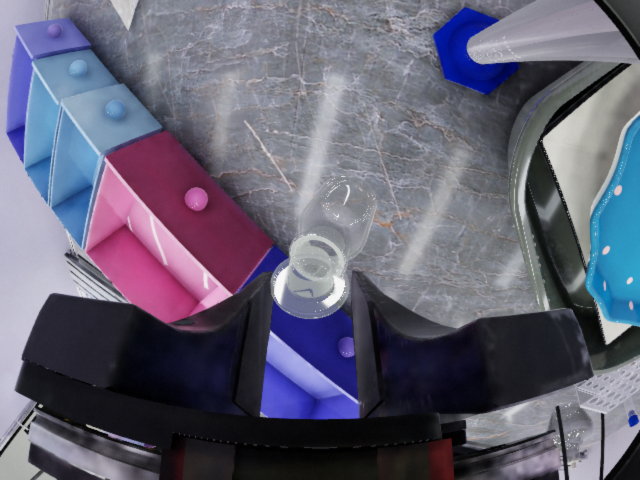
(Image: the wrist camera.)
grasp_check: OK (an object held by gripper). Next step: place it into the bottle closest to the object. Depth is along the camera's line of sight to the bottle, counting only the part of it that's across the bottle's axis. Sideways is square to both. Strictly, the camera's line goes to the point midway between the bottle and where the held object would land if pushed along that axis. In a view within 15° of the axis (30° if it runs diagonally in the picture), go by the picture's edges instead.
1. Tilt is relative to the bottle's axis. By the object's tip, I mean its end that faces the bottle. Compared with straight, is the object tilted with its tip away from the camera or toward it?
It's tilted with its tip away from the camera.
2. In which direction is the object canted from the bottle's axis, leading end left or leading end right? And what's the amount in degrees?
left, 14.0°
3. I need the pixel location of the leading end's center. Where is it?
(310, 264)
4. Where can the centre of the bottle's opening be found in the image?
(317, 259)
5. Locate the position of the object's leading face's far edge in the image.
(303, 279)
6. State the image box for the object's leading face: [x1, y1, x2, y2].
[289, 245, 331, 280]
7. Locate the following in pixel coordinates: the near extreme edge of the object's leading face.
(318, 247)
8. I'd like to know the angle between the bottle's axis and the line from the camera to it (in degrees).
39.8°
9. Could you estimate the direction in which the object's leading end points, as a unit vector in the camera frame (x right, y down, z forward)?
[-0.01, -0.46, 0.89]
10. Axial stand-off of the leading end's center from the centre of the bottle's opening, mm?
6 mm
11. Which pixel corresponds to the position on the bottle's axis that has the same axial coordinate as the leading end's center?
(313, 265)
